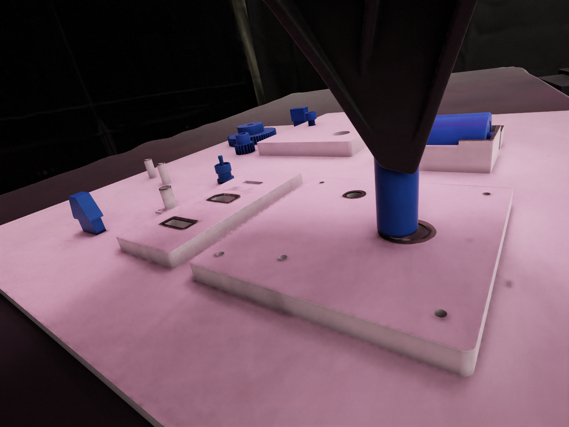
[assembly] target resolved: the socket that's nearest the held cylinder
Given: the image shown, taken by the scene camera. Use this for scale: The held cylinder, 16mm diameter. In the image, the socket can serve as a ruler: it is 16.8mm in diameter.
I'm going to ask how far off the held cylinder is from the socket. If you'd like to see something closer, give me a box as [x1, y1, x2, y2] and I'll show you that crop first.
[320, 130, 460, 270]
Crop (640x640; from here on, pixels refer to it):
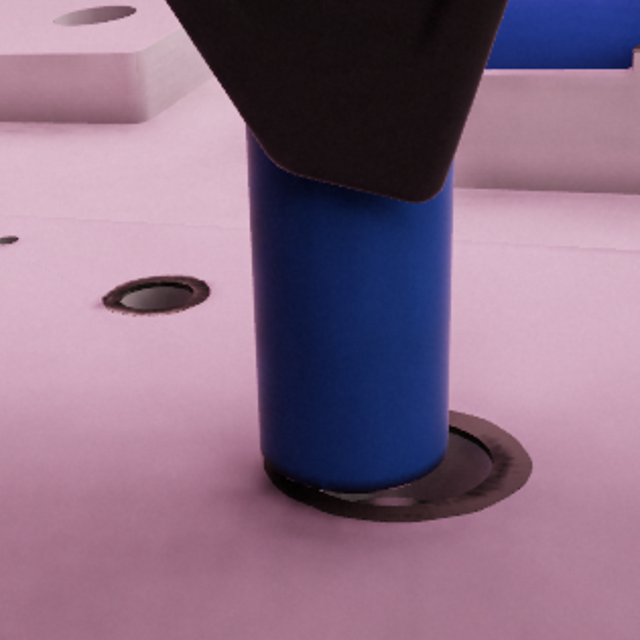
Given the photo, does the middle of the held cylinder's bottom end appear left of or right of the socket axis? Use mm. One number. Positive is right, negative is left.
-3.4
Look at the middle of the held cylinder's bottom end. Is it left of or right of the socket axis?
left
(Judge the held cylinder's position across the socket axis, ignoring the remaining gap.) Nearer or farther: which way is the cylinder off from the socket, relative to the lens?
Nearer
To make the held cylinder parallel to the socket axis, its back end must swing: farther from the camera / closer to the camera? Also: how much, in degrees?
4 deg farther
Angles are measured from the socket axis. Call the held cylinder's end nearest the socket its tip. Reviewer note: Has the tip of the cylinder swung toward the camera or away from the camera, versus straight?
The tip has swung 4° away from the camera.
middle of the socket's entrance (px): (391, 459)
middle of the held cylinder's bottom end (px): (352, 447)
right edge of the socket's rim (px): (493, 458)
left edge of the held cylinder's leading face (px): (260, 447)
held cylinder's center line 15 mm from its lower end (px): (350, 298)
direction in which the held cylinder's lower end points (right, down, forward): [0.17, 0.87, 0.46]
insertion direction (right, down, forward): [0.16, 0.90, 0.40]
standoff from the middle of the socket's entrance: 2.3 mm
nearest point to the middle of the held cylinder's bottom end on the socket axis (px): (391, 436)
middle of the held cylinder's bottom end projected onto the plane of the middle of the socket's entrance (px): (352, 470)
